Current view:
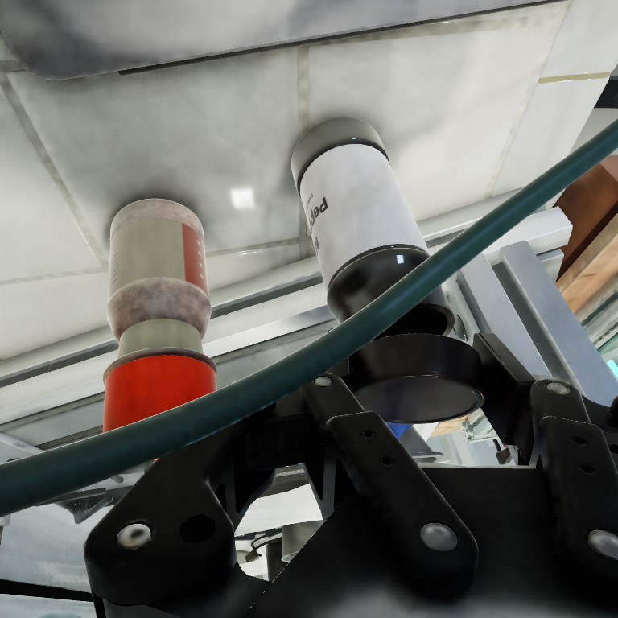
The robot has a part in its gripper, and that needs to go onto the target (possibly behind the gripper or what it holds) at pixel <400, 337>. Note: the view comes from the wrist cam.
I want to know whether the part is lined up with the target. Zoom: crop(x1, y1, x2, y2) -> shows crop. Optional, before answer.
crop(310, 240, 510, 440)
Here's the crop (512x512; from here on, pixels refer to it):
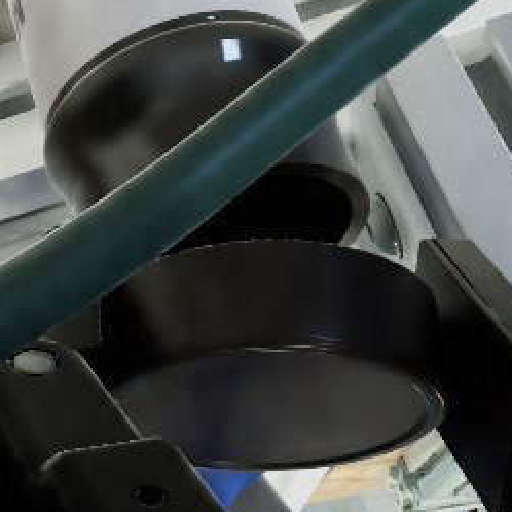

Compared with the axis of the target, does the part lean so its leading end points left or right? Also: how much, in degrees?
15° right

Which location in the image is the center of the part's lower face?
[260, 319]

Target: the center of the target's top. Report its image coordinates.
[231, 248]

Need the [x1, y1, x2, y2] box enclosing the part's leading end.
[94, 237, 435, 383]

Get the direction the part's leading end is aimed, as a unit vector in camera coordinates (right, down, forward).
[0.06, -0.85, 0.53]

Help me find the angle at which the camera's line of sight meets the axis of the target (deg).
63

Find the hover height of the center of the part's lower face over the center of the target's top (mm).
12

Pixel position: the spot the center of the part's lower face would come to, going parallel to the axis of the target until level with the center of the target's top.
[233, 246]

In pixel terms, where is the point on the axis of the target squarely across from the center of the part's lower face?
[257, 321]
